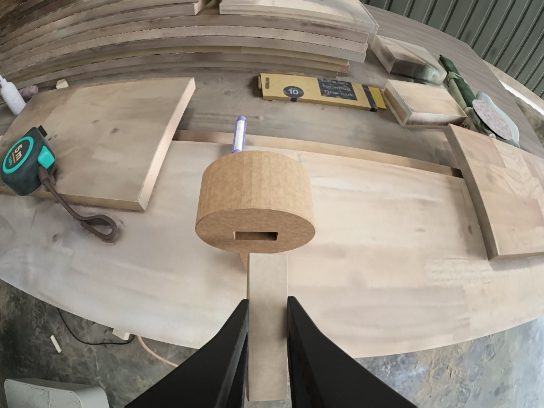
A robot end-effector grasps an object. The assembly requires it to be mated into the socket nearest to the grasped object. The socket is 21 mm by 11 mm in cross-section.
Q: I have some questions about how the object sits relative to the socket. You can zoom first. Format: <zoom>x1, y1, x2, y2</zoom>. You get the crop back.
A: <zoom>190, 188, 410, 408</zoom>
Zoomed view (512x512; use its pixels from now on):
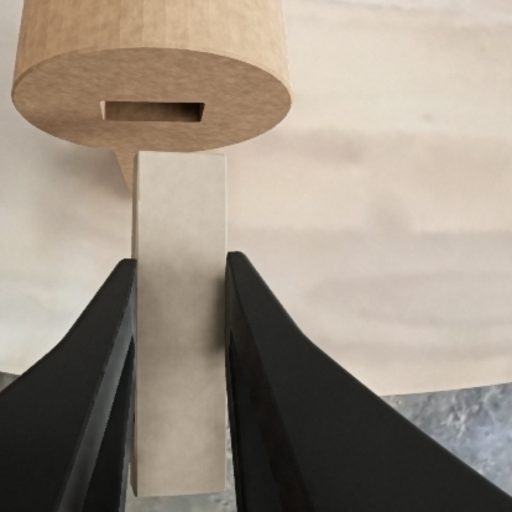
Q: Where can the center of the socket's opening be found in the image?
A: (152, 112)
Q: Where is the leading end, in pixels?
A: (179, 155)
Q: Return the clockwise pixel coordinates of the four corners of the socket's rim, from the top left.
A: (99, 100), (205, 102), (200, 122), (103, 120)
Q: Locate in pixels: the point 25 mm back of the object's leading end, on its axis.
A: (178, 278)
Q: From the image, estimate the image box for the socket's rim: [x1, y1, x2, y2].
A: [99, 100, 205, 122]
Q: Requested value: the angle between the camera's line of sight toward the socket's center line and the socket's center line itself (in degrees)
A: 68.4
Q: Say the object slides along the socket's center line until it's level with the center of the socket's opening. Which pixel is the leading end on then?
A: (179, 115)
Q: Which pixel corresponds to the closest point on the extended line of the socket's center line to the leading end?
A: (151, 152)
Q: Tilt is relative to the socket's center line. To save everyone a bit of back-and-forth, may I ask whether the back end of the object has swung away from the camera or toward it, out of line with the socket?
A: Away
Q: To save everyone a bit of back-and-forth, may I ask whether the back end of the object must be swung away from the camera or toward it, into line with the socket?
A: Toward
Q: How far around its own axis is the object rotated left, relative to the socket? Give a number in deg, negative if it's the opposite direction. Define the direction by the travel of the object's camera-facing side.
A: -7.9
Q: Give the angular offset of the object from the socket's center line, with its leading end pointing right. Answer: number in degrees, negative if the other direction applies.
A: 0.7
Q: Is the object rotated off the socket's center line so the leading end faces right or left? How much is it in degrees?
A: 0.7° right
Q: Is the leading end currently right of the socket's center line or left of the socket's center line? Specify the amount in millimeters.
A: 6 mm right
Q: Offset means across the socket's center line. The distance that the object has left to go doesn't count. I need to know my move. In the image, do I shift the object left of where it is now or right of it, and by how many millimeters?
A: Left of it, 6 mm
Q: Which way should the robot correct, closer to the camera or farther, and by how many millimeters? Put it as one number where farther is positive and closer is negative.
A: -2 mm
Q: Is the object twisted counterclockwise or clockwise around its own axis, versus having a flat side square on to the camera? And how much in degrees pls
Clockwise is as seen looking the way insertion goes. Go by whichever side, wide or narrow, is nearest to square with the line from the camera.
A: 10.6° clockwise
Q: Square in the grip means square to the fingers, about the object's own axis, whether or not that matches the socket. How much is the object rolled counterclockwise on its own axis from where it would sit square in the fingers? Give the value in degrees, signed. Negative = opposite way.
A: -11.0
